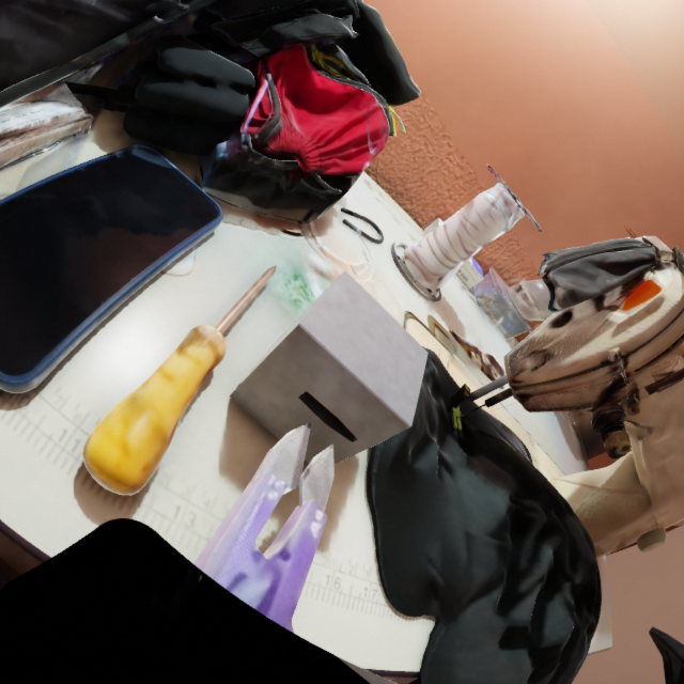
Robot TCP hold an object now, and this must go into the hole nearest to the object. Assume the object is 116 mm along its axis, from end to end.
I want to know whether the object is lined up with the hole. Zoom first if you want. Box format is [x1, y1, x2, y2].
[120, 364, 440, 684]
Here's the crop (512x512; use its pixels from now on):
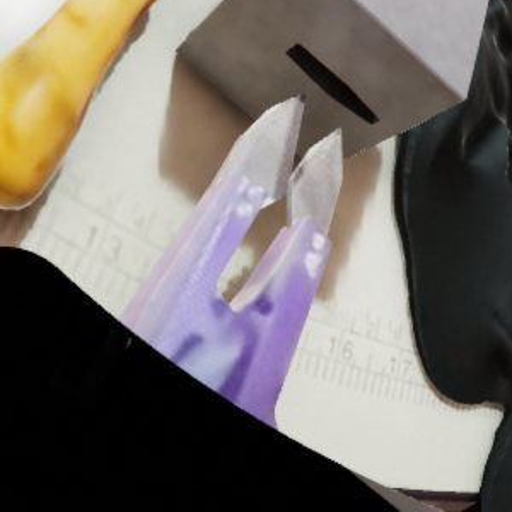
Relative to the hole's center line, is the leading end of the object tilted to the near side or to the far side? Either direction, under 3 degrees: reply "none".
Far side
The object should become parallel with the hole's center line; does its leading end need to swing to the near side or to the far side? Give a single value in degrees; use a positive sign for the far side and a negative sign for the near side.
-16
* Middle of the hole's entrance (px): (333, 87)
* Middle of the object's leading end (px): (321, 111)
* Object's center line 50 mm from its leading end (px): (247, 257)
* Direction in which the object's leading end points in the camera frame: [0.21, -0.30, 0.93]
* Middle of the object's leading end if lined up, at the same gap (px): (321, 111)
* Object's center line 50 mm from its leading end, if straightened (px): (231, 287)
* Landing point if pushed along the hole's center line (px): (334, 86)
